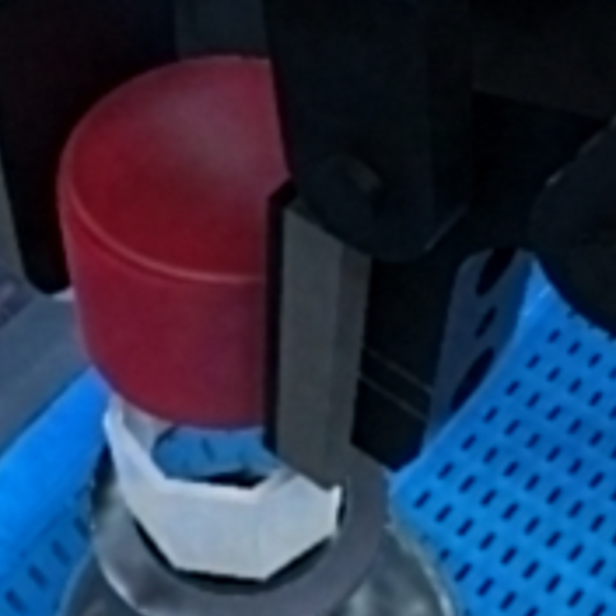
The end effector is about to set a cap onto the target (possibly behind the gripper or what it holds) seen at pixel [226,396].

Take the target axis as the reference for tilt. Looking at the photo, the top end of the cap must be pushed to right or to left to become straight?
left

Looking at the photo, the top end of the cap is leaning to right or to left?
right

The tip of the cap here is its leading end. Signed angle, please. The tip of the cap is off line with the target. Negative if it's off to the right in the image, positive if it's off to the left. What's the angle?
3°

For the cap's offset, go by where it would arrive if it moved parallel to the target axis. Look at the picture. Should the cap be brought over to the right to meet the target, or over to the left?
left

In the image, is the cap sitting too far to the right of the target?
Yes

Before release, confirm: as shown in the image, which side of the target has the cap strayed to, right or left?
Right

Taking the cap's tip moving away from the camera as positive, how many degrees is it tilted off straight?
-3°

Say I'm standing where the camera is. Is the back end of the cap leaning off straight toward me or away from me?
Away

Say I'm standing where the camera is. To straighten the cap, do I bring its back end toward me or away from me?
Toward

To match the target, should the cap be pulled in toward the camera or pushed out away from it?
Pulled in

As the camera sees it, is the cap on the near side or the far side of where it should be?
the far side

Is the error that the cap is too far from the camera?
Yes
